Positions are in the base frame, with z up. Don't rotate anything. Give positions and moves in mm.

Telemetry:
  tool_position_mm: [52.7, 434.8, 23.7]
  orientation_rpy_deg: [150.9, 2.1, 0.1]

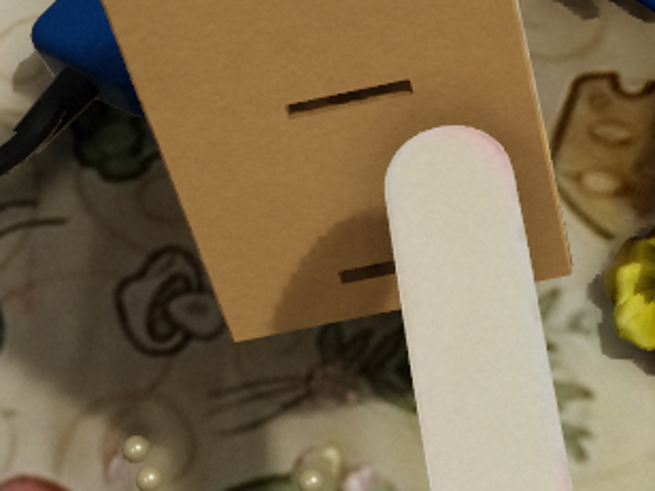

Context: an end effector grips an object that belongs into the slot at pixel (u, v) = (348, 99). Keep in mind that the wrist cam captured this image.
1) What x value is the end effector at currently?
52.7 mm
